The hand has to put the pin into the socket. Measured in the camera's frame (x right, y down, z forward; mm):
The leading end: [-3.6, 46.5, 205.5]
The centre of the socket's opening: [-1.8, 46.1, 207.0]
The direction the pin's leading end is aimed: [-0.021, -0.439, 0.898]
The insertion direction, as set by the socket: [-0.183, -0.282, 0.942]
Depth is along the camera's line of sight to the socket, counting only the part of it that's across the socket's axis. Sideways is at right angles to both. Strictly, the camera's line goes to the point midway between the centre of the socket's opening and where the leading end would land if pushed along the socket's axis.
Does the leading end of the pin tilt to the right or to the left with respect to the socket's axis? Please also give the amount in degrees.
11.6° right
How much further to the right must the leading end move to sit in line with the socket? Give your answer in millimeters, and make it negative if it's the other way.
2.0
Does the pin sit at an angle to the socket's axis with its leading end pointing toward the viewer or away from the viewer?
Toward
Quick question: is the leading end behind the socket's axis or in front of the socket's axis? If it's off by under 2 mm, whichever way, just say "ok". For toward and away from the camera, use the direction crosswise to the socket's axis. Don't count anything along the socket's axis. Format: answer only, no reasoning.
ok
